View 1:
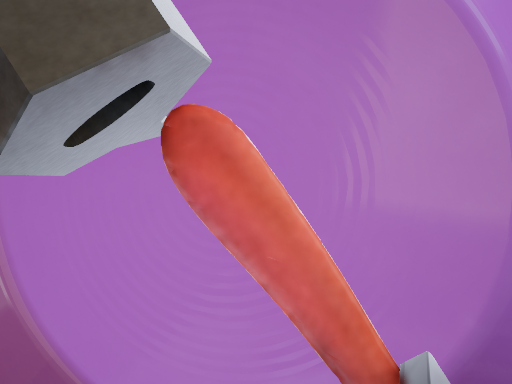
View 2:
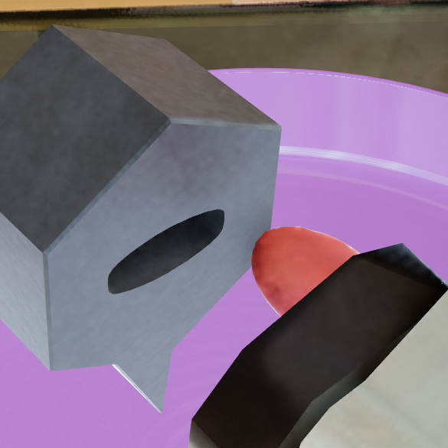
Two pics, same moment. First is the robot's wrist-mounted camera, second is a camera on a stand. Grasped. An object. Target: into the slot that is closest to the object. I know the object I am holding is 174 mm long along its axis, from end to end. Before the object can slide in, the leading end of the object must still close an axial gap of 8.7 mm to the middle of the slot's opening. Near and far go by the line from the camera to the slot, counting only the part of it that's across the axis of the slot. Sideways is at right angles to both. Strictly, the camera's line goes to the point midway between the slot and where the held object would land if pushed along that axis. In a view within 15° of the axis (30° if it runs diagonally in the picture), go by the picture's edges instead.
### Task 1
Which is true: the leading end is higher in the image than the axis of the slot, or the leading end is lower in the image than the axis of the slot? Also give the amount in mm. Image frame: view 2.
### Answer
12.8 mm higher
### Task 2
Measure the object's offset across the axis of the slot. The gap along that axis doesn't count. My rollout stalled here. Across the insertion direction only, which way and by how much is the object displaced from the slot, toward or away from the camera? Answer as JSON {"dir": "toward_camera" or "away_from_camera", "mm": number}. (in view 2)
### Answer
{"dir": "away_from_camera", "mm": 5.5}
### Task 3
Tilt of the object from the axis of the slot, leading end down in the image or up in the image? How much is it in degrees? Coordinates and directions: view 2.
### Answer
3° up
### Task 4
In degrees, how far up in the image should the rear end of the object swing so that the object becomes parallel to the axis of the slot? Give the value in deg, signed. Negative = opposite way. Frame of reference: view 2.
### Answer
3
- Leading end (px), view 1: (173, 108)
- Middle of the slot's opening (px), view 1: (109, 114)
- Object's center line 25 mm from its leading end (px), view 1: (241, 206)
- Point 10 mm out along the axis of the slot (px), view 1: (133, 151)
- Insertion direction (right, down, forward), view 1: [-0.55, -0.83, 0.09]
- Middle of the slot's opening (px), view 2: (167, 251)
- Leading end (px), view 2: (265, 233)
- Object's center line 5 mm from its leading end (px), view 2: (285, 252)
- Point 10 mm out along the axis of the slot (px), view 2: (205, 285)
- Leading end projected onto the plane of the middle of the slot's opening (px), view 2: (230, 204)
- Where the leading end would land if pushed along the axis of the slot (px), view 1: (151, 75)
